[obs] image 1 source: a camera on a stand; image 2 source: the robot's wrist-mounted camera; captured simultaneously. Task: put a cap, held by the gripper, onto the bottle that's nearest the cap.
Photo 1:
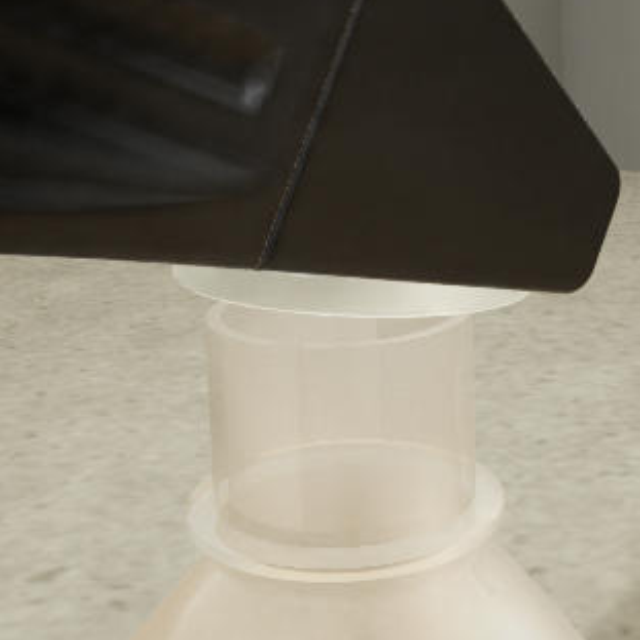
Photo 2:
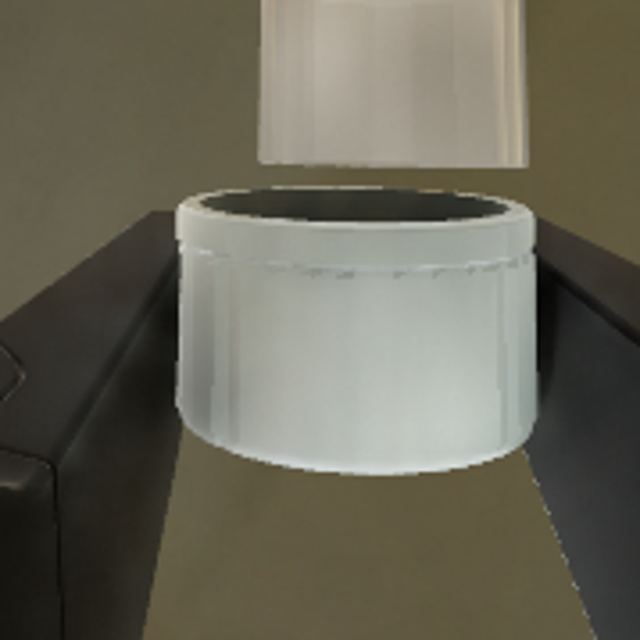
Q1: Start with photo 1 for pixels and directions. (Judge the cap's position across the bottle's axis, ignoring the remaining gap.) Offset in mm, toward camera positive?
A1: 3.4 mm
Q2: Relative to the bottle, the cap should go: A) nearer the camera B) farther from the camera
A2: B
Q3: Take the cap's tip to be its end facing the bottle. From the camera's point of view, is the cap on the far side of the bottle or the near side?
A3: The near side
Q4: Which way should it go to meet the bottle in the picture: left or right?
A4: Left
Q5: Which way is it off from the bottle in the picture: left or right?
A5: Right
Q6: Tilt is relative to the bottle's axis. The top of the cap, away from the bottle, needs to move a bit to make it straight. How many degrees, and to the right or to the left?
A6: 5° to the left
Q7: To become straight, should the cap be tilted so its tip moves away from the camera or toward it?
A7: It should be tilted so its tip moves away from the camera.
